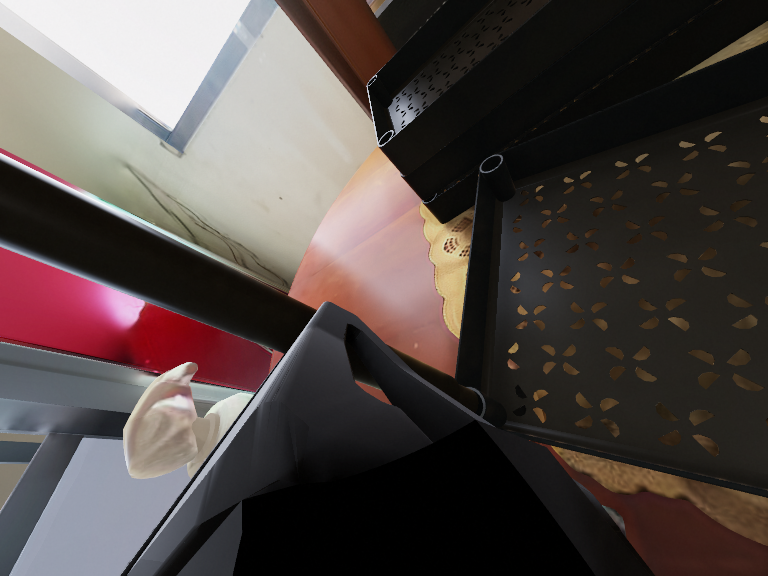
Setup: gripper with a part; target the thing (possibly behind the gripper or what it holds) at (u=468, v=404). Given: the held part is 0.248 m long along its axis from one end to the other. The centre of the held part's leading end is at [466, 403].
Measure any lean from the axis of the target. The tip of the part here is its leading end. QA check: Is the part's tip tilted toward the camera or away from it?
The tip is tilted 12° toward the camera.

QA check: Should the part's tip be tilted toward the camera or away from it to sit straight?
The tip should be tilted 12° away from the camera.

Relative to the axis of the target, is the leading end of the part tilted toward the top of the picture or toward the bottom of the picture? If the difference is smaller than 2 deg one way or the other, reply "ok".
ok

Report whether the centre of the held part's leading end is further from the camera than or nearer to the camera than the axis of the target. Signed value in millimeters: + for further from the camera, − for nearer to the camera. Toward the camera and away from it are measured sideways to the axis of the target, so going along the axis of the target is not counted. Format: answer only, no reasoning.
0.1
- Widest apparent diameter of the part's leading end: 29 px
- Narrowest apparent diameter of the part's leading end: 24 px
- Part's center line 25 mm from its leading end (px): [434, 388]
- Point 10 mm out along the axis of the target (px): [459, 401]
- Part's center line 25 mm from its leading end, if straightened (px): [442, 393]
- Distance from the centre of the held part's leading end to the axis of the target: 0.5 mm
